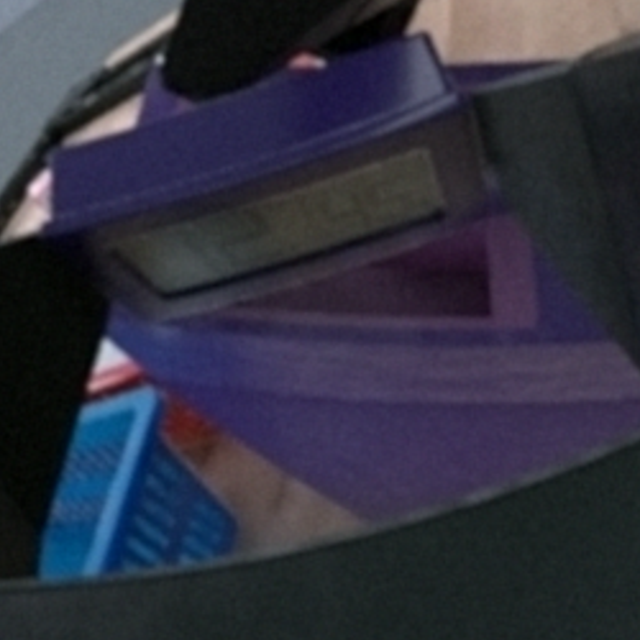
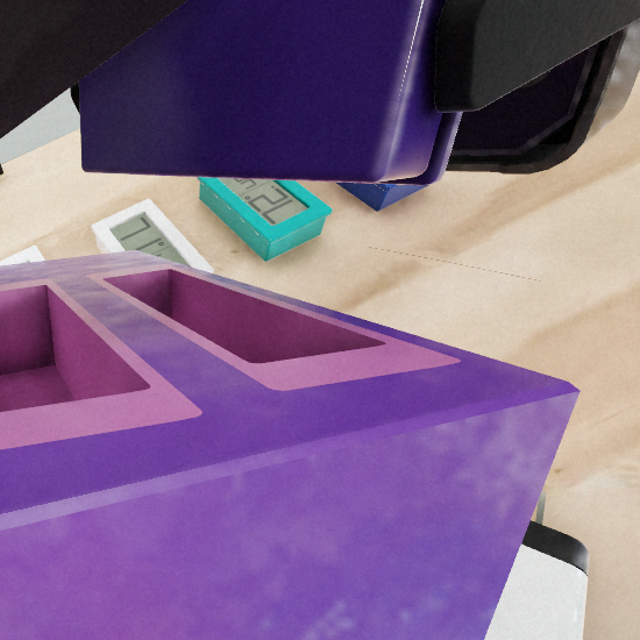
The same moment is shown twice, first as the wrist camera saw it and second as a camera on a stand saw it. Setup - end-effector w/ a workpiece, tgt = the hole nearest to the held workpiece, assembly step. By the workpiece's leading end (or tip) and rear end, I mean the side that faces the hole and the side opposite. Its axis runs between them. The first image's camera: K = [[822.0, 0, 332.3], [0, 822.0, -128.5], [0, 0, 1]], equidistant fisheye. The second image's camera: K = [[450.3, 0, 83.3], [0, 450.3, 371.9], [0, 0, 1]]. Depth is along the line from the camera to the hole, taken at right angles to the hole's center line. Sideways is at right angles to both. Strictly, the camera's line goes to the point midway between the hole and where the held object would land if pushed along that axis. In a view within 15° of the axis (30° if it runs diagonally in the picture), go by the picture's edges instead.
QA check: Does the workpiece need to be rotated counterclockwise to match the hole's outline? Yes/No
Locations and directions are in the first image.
No
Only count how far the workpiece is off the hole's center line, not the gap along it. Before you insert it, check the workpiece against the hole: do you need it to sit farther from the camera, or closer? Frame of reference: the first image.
Farther
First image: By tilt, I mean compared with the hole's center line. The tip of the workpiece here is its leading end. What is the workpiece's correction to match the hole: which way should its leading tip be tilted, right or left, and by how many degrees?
Left, 4 degrees
